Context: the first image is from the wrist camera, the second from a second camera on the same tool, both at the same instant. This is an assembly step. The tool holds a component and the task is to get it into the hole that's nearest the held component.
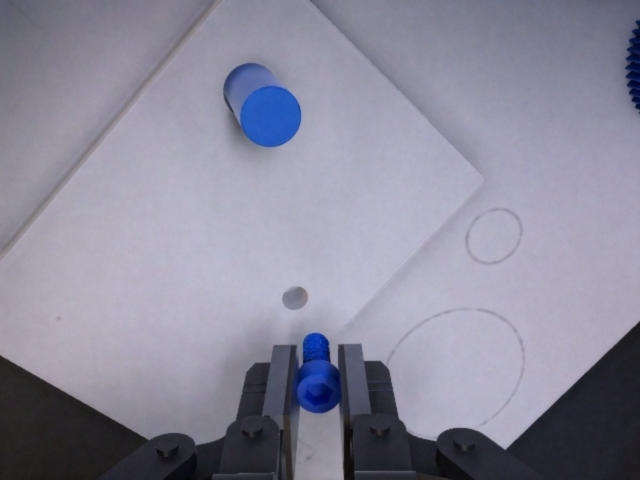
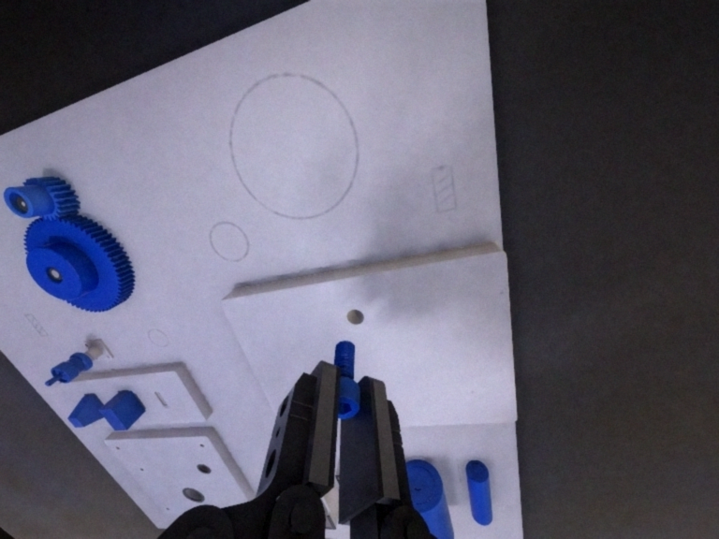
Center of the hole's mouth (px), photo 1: [295, 298]
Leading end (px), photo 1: [315, 344]
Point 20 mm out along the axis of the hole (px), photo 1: [307, 326]
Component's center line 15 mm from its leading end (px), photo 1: [317, 368]
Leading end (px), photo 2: [345, 346]
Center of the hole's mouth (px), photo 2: [355, 317]
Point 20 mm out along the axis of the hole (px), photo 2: [348, 341]
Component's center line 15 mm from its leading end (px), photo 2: [343, 376]
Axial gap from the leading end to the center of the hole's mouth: 27.2 mm
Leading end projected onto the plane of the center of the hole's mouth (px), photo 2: [355, 312]
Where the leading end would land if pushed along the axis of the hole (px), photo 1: [299, 304]
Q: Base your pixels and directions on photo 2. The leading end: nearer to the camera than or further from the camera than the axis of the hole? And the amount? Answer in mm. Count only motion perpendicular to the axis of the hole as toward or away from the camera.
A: Nearer, 2.7 mm
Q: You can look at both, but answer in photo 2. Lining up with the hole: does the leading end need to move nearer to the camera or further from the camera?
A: Further
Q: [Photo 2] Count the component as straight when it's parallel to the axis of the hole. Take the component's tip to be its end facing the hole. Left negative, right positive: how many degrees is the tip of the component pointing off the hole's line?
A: -9°
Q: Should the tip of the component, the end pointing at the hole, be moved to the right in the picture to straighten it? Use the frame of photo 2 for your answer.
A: Yes
